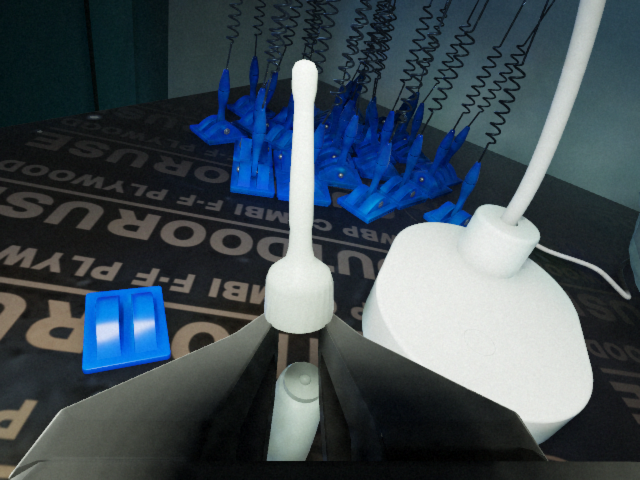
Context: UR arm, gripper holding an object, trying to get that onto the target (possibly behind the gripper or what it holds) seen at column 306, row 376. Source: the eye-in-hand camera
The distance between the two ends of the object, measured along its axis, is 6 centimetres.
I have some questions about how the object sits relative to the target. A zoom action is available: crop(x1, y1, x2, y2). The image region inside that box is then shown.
crop(140, 220, 390, 470)
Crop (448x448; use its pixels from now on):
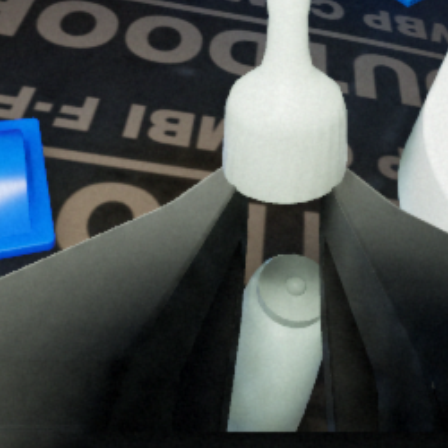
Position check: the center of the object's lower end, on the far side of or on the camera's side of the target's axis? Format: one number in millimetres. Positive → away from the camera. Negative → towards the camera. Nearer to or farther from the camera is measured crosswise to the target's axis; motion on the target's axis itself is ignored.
-4.8
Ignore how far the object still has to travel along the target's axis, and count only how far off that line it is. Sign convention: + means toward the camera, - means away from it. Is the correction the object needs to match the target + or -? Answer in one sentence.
The correction is -.
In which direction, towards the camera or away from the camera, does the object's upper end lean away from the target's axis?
Away
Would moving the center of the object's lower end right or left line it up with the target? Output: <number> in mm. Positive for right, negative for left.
8.0
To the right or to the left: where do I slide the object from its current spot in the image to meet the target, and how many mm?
To the right, 8.0 mm
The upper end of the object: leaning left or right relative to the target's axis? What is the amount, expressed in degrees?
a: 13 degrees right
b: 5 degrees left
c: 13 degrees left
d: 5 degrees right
c
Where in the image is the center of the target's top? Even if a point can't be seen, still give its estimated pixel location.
(297, 281)
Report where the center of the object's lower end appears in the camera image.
(284, 165)
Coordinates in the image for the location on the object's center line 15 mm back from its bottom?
(286, 75)
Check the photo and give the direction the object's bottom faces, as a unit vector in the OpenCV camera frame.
[-0.04, 0.91, 0.41]
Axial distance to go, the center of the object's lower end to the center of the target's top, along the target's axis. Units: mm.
31.7 mm
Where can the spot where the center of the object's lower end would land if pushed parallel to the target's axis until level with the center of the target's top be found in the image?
(247, 288)
